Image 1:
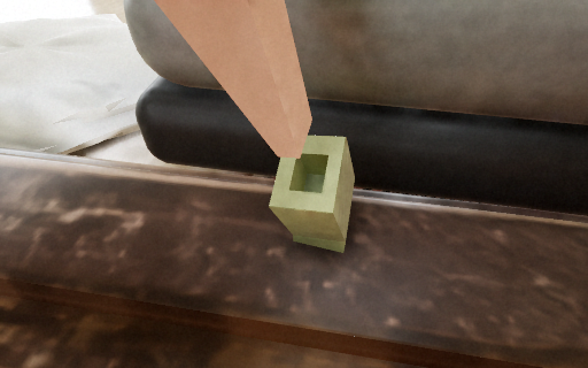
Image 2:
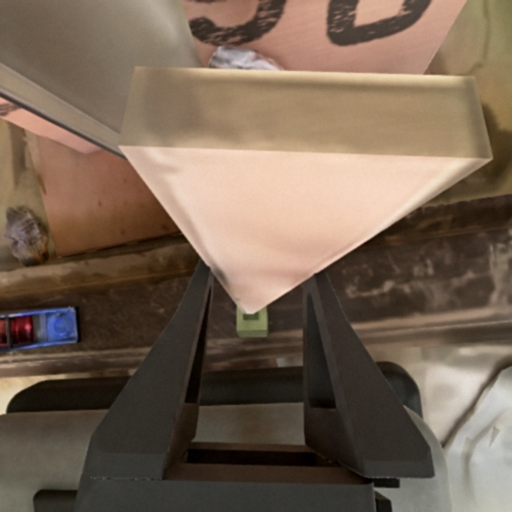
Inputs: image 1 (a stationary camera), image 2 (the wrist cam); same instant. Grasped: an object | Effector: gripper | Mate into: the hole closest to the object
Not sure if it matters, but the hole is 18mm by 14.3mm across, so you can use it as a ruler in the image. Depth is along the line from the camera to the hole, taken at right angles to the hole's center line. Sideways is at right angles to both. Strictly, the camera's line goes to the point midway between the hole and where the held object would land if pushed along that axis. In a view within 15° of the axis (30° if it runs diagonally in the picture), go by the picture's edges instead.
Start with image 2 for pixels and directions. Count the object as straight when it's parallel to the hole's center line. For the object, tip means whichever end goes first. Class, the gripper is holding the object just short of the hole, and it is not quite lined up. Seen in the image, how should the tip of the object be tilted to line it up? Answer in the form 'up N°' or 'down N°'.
down 5°
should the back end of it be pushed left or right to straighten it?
left
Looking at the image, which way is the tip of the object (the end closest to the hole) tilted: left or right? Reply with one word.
left
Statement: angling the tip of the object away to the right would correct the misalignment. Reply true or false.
true
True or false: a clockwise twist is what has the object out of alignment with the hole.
True
